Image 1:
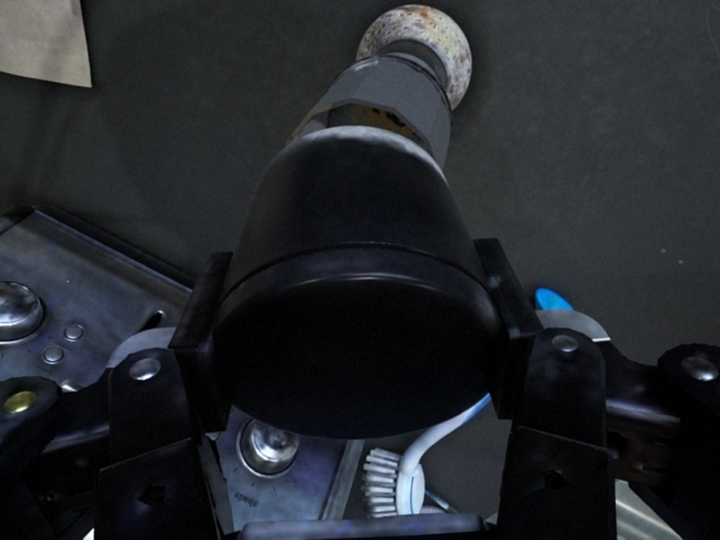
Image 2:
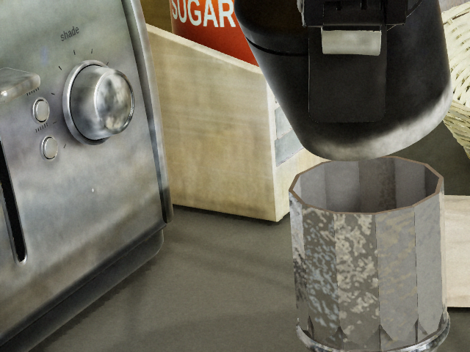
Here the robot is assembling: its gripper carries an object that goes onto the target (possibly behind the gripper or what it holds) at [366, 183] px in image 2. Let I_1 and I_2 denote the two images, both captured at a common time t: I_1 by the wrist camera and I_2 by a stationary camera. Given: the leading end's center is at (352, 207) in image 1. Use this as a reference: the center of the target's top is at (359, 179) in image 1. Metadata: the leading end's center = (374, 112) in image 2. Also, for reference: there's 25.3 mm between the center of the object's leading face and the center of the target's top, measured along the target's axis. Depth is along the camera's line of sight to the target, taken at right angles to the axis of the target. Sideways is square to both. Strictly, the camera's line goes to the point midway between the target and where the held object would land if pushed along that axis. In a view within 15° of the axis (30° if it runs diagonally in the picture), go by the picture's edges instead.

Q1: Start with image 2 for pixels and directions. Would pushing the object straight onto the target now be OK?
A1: No. Swing the object's back end 13° right and 13° farther from the camera, pivoting on its leading end. Move the object 3.7 mm left and 3.6 mm farther from the camera. Then push it straight on.
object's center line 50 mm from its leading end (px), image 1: (355, 371)
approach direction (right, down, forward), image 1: [0.21, -0.55, 0.81]
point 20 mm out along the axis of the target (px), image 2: (363, 125)
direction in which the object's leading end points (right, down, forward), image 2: [0.32, 0.78, 0.55]
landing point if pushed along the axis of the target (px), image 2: (378, 187)
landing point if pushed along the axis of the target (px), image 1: (371, 168)
